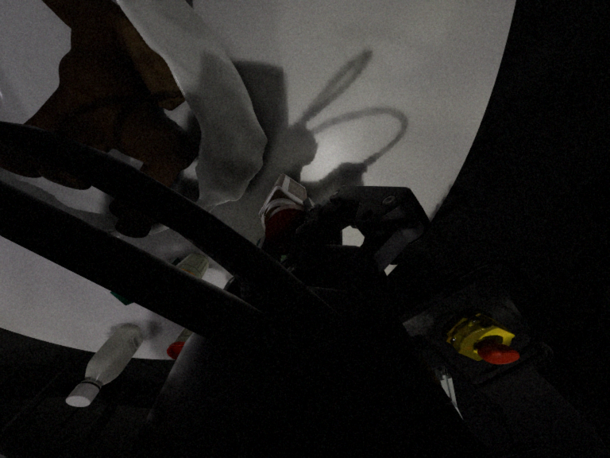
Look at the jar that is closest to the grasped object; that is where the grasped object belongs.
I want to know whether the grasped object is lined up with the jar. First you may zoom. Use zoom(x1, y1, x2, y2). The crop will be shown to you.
zoom(220, 160, 340, 280)
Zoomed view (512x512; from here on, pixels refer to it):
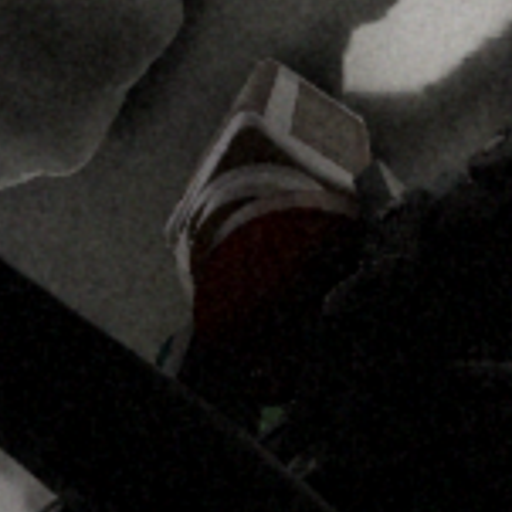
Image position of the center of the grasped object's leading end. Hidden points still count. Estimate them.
(303, 288)
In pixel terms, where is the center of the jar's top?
(261, 265)
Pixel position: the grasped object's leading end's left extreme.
(199, 275)
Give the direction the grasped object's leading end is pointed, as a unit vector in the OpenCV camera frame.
[-0.05, -0.38, 0.92]
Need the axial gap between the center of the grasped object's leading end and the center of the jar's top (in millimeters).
10.7 mm
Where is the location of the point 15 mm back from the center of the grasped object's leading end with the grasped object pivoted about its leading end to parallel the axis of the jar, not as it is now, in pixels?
(301, 321)
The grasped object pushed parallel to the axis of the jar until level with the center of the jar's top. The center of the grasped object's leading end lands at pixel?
(305, 268)
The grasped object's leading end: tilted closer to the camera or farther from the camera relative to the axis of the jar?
Farther
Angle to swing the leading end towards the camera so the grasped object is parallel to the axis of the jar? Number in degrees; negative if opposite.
4
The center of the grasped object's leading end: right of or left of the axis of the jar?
Right
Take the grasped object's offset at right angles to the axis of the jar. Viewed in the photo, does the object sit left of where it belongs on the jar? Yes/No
No
